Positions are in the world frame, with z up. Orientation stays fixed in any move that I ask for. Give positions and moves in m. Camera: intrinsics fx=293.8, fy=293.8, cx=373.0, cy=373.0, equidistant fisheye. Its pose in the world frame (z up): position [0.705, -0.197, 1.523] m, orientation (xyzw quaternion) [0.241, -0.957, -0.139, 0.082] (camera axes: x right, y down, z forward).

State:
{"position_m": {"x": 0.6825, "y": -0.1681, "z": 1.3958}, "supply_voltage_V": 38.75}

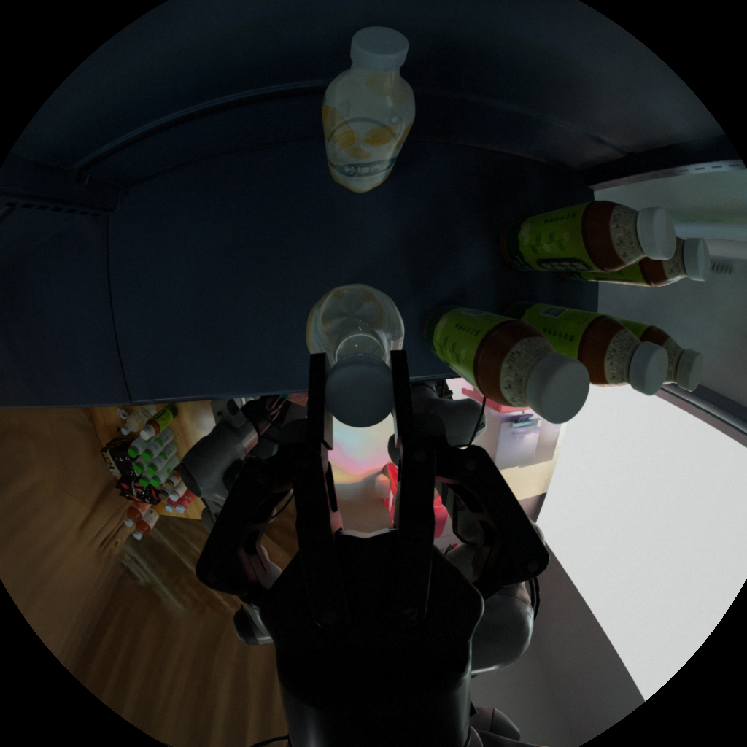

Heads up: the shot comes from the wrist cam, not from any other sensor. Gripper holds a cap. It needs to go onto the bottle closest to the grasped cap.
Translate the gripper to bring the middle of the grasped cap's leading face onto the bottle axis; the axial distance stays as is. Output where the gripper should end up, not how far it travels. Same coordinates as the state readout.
{"x": 0.6877, "y": -0.1779, "z": 1.3958}

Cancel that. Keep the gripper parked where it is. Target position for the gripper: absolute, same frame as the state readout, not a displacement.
{"x": 0.6825, "y": -0.1681, "z": 1.3958}
